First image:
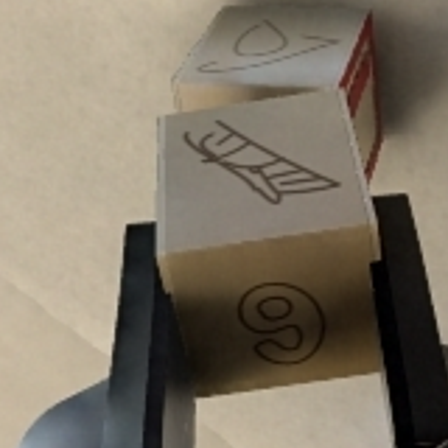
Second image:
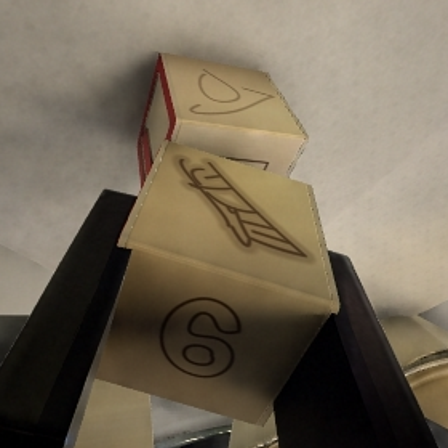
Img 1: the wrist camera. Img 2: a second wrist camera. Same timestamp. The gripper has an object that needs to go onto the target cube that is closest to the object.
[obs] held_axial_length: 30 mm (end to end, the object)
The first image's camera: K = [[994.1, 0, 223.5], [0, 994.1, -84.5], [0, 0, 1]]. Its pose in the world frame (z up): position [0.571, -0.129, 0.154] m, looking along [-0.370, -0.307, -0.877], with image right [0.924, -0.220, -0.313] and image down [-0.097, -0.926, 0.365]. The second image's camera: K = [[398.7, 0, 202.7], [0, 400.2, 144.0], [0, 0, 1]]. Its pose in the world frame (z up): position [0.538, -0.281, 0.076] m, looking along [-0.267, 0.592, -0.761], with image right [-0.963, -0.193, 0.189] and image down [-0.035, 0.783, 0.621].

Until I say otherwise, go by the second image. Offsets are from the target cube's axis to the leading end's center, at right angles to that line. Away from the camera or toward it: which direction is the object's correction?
Toward the camera.
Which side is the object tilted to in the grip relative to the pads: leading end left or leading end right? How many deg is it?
3° right
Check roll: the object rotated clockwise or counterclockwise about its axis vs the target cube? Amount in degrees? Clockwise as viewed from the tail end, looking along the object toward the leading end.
0°
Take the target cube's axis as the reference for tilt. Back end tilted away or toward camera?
toward
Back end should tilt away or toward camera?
away
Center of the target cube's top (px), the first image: (262, 158)
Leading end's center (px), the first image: (262, 171)
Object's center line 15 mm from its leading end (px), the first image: (270, 238)
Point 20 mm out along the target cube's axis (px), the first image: (226, 233)
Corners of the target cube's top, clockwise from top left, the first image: (170, 79), (338, 88), (354, 237), (194, 221)
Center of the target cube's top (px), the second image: (224, 183)
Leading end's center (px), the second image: (215, 219)
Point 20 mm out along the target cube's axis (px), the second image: (248, 259)
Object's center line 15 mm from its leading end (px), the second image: (208, 271)
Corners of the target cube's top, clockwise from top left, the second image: (175, 119), (310, 138), (259, 230), (144, 224)
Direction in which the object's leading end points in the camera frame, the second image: [0.11, -0.45, 0.89]
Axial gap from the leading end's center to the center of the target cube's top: 7.8 mm
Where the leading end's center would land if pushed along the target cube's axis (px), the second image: (208, 192)
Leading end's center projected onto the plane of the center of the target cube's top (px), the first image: (275, 144)
